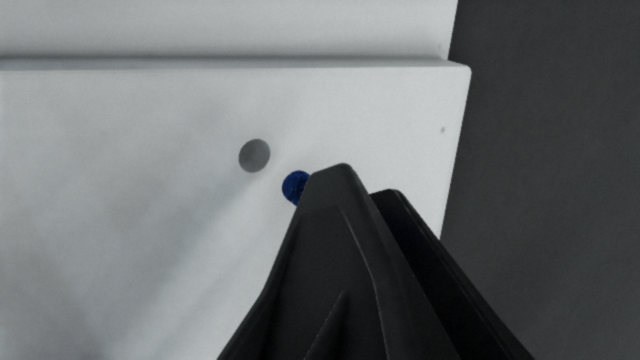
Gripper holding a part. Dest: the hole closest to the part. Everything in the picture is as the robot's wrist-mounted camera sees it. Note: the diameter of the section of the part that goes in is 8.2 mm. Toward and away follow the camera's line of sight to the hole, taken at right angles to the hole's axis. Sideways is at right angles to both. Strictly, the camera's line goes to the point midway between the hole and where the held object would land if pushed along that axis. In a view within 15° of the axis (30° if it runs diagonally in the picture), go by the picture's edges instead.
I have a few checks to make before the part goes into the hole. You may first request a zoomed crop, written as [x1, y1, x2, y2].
[220, 110, 320, 210]
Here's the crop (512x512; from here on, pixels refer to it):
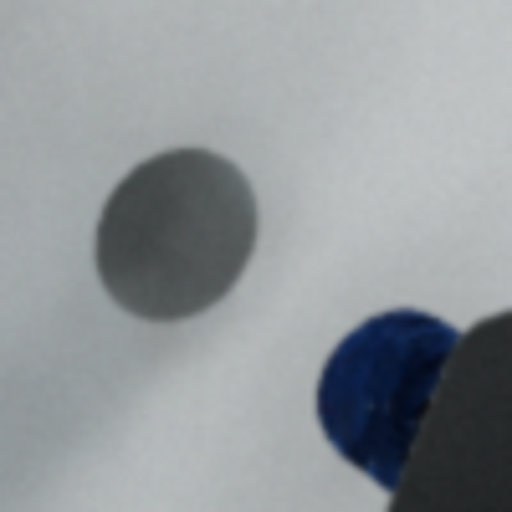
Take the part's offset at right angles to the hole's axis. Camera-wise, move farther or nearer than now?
Nearer
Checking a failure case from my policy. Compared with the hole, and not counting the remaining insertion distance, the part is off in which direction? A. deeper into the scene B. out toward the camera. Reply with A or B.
A
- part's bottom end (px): [389, 386]
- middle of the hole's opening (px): [178, 236]
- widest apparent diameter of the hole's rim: 179 px
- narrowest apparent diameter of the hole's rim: 148 px
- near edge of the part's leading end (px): [327, 344]
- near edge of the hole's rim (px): [115, 193]
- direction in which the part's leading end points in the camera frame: [-0.46, -0.28, 0.85]
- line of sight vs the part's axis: 31 degrees
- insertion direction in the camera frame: [-0.55, -0.34, 0.76]
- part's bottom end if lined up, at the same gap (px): [322, 333]
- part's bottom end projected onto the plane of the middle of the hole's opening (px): [243, 287]
